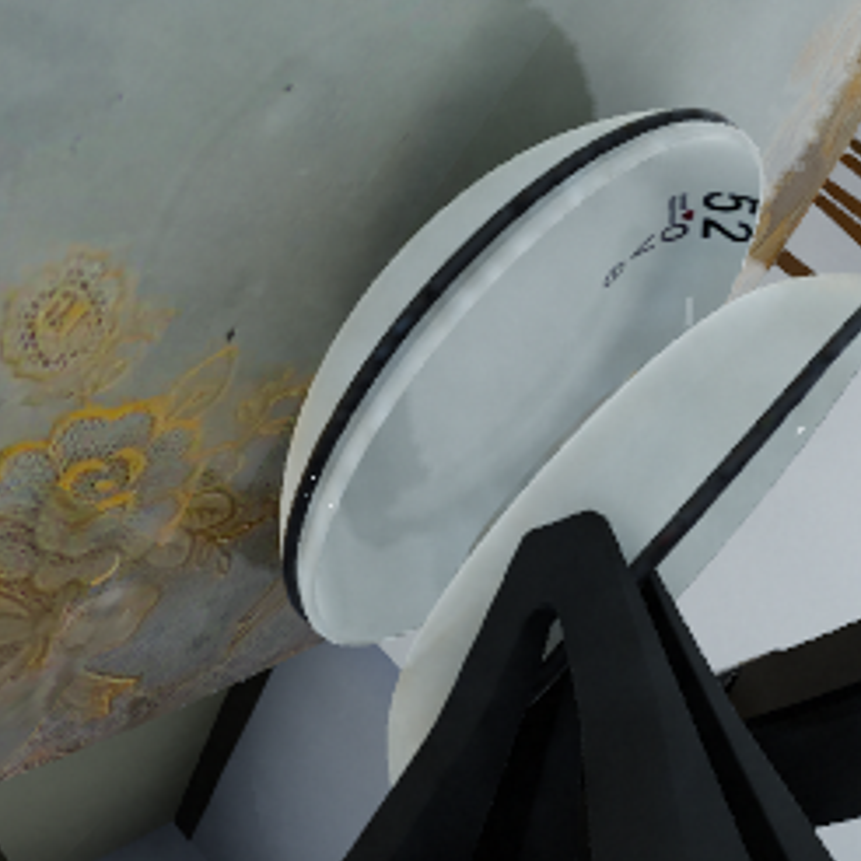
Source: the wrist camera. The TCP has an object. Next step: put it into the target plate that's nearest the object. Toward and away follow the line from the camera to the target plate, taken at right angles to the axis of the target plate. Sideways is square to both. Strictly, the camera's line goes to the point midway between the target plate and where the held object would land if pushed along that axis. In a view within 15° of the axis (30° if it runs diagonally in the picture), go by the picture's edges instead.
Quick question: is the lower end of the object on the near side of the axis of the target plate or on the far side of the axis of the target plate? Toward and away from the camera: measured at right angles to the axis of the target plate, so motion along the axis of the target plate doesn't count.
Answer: near side
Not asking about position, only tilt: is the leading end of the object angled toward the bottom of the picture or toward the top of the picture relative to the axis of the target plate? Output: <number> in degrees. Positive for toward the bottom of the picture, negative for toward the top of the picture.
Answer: -0.3
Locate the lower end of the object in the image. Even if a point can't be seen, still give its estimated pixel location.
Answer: [576, 491]
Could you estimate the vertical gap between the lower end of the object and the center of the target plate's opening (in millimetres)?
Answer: 18.5
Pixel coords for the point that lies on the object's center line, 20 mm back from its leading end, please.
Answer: [633, 541]
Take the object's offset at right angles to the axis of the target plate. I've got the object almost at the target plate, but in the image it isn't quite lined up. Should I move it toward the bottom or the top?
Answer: top
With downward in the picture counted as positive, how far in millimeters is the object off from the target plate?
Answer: +14.8 mm
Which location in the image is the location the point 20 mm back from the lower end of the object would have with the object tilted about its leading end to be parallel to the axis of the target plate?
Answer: [633, 540]
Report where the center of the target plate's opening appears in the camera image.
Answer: [569, 412]
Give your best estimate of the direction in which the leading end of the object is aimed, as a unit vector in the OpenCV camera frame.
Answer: [-0.72, -0.59, 0.36]
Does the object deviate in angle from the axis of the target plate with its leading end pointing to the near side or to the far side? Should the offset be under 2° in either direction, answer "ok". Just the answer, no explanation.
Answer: ok
